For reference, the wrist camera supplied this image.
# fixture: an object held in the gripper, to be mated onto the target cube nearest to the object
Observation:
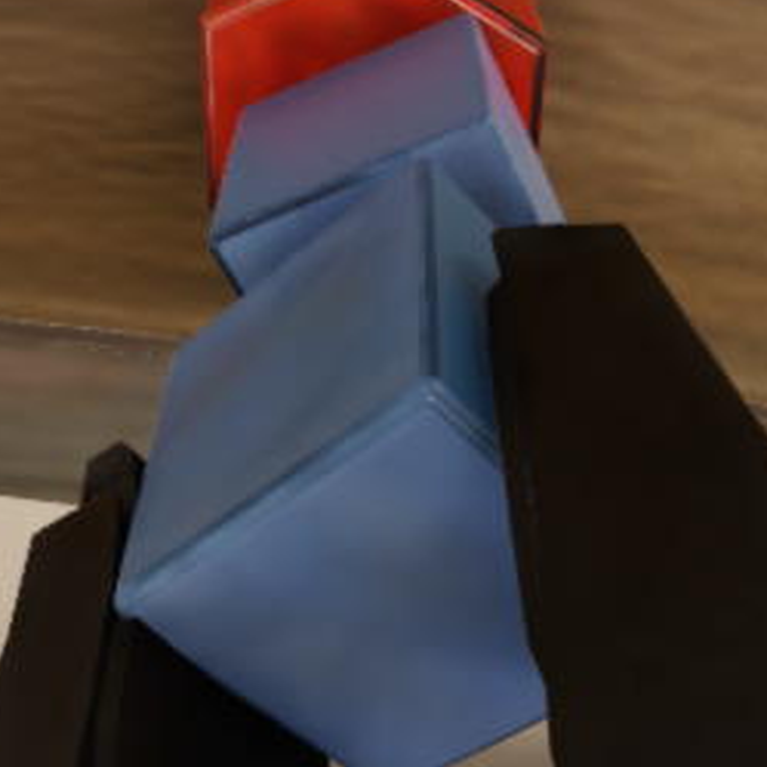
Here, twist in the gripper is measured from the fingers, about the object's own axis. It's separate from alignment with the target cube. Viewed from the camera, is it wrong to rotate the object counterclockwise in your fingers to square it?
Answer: Yes
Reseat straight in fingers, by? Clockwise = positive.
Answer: +7°
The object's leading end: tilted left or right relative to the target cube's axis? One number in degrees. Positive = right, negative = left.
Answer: 1
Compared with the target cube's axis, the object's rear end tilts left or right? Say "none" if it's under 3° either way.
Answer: none
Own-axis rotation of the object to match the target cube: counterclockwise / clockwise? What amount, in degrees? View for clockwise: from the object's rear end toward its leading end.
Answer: clockwise, 17°
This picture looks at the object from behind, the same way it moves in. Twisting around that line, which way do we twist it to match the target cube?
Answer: Clockwise.
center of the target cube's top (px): (412, 311)
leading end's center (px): (407, 372)
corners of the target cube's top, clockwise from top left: (196, 238), (493, 115), (610, 382), (344, 475)
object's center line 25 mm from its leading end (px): (406, 582)
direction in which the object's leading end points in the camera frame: [0.04, -0.65, 0.76]
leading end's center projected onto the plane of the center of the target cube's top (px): (406, 312)
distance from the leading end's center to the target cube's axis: 0.5 mm
